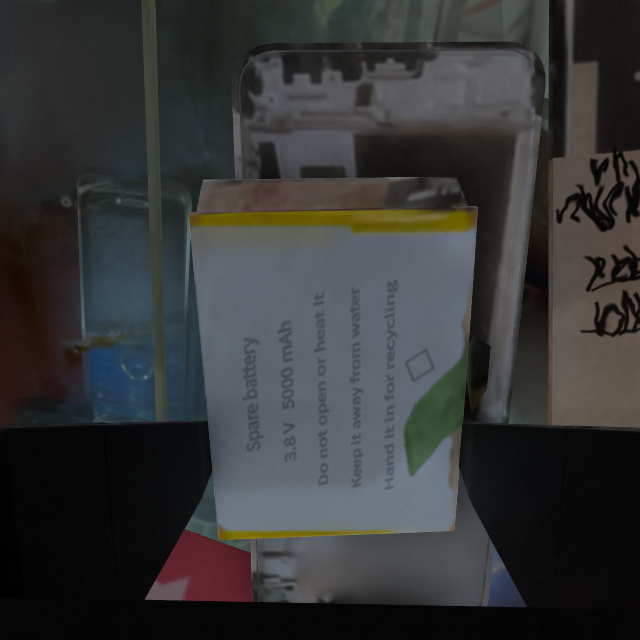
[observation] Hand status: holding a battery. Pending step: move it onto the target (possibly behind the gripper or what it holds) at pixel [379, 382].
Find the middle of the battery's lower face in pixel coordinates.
(334, 371)

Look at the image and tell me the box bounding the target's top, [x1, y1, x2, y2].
[227, 38, 553, 631]

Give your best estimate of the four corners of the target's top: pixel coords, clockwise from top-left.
(227, 38), (553, 40), (488, 628), (252, 631)

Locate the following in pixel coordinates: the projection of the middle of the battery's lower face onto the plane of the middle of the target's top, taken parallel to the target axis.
(334, 366)

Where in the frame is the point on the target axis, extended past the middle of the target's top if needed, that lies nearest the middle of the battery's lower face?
(381, 387)

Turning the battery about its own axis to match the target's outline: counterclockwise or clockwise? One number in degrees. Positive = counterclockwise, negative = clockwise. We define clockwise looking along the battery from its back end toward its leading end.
-1.1

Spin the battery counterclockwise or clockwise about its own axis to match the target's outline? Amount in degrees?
1.1° clockwise

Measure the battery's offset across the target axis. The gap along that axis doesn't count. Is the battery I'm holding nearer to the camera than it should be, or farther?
It's nearer than it should be.

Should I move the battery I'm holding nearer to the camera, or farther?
I should move it farther.

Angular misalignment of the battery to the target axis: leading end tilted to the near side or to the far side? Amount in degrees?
2.1° to the near side

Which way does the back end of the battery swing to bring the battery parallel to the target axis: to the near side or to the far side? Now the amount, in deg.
2.1° to the near side
